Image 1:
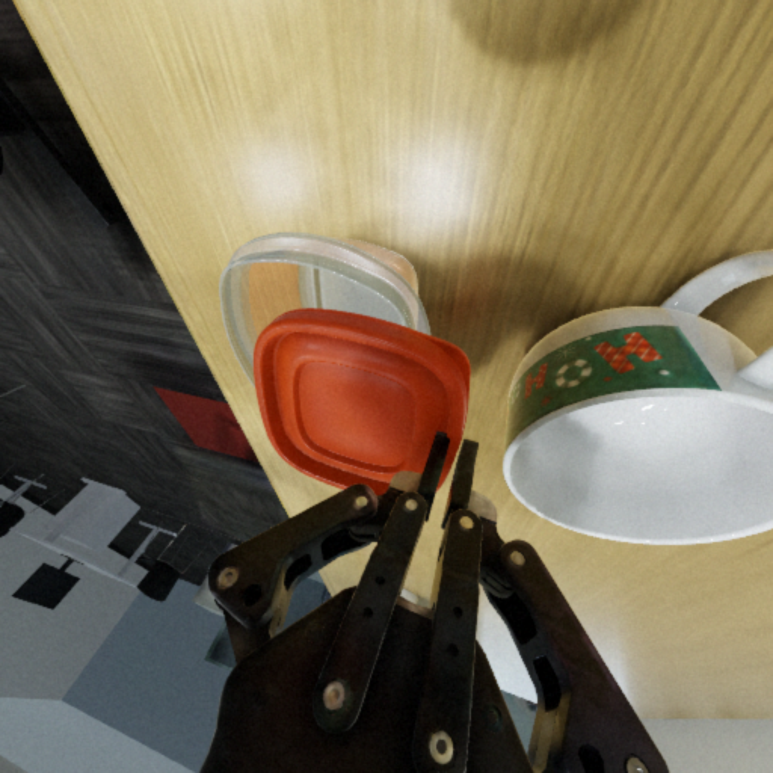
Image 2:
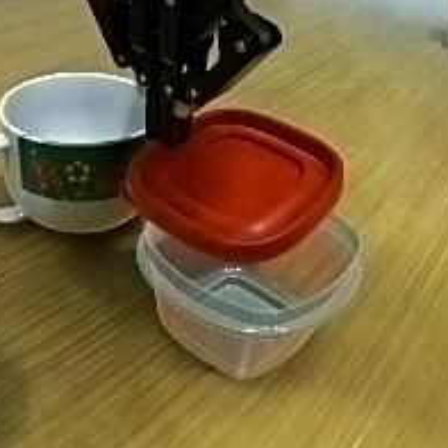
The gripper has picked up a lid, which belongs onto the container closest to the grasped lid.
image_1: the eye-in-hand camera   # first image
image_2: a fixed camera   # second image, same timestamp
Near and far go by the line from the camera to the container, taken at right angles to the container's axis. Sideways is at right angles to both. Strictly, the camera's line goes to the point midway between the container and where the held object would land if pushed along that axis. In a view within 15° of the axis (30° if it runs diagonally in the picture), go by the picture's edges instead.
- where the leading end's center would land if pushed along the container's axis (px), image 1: (368, 395)
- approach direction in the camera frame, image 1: [0.29, -0.67, 0.68]
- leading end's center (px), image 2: (232, 184)
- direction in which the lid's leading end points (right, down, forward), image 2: [0.07, 0.84, 0.55]
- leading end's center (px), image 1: (360, 410)

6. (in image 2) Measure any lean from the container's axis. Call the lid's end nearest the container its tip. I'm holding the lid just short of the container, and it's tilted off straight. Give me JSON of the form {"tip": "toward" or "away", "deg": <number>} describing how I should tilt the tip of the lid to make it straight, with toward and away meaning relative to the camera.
{"tip": "toward", "deg": 8}

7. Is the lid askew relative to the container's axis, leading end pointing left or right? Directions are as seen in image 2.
right

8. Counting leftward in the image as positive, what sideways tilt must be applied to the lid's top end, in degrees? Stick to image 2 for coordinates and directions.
-4°

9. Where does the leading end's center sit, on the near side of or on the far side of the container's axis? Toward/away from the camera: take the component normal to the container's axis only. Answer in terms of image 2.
far side
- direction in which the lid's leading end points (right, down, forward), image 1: [0.30, -0.54, 0.79]
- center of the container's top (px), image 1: (315, 362)
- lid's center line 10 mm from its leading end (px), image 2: (233, 170)
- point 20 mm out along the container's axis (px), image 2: (261, 205)
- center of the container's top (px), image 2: (255, 234)
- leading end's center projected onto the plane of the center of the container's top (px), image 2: (230, 200)
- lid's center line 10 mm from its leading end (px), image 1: (354, 422)
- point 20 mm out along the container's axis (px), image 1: (298, 386)
